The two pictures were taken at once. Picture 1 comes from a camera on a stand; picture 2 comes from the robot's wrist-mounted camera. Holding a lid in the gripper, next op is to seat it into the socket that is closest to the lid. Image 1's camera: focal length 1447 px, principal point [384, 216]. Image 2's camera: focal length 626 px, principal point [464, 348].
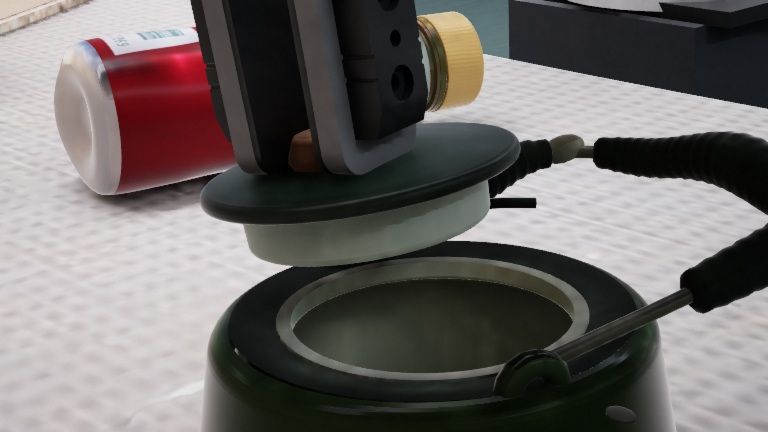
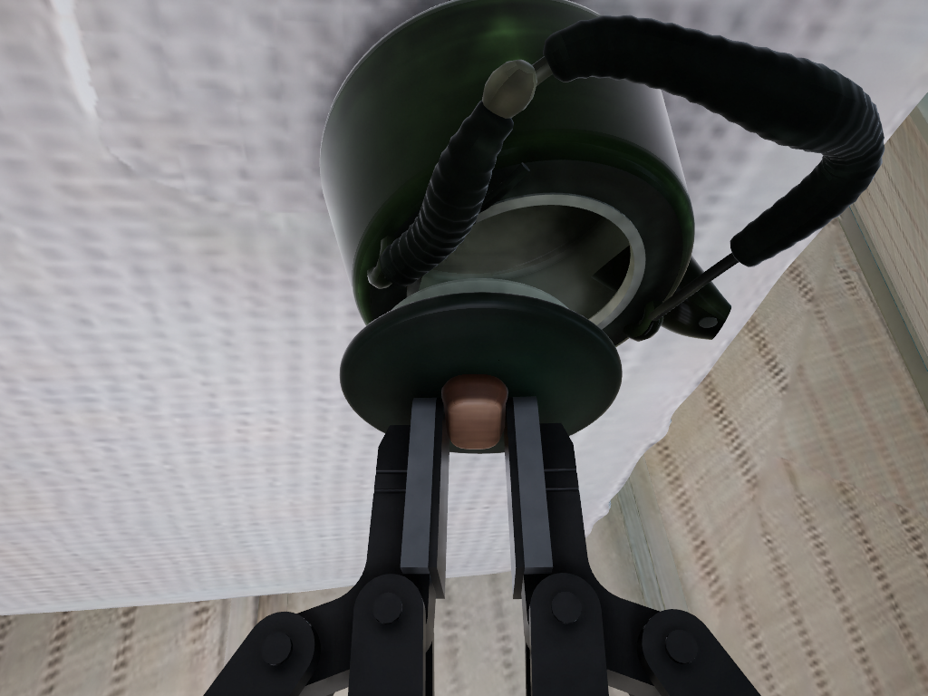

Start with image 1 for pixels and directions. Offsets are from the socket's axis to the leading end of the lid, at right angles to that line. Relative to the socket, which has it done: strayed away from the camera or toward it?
away

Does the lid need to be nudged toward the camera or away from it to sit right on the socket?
Toward it

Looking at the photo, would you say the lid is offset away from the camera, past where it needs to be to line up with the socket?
Yes

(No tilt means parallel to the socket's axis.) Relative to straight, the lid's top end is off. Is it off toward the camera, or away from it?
away

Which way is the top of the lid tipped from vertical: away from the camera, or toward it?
away

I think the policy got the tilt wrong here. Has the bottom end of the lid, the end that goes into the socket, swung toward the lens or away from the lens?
toward

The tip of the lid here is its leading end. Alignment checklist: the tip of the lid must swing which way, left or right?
left

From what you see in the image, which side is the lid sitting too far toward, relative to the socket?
The left

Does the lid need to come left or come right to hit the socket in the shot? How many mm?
Right, 11 mm
